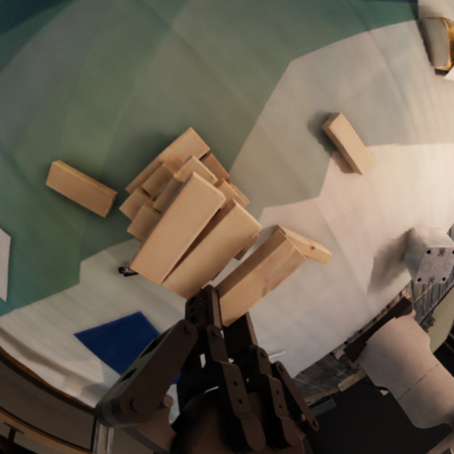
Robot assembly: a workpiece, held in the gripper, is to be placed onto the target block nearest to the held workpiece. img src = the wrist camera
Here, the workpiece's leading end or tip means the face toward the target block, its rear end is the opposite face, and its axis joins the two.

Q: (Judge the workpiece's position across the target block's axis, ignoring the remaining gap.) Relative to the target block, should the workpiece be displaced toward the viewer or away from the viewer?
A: Toward the viewer

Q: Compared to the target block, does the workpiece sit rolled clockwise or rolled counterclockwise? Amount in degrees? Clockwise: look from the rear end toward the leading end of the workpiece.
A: 2° clockwise

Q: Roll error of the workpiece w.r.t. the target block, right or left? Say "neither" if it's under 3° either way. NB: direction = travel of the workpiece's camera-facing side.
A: neither

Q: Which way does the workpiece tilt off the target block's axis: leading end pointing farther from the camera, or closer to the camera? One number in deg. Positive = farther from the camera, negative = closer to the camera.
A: 0
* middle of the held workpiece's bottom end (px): (249, 275)
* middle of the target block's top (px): (209, 258)
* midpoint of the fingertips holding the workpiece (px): (220, 310)
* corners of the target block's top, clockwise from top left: (236, 203), (264, 228), (188, 301), (159, 284)
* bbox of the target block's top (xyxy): [159, 203, 264, 301]
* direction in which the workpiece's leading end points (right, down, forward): [-0.19, -0.37, 0.91]
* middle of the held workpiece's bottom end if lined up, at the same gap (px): (209, 259)
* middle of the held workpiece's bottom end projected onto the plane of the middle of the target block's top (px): (248, 274)
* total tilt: 1°
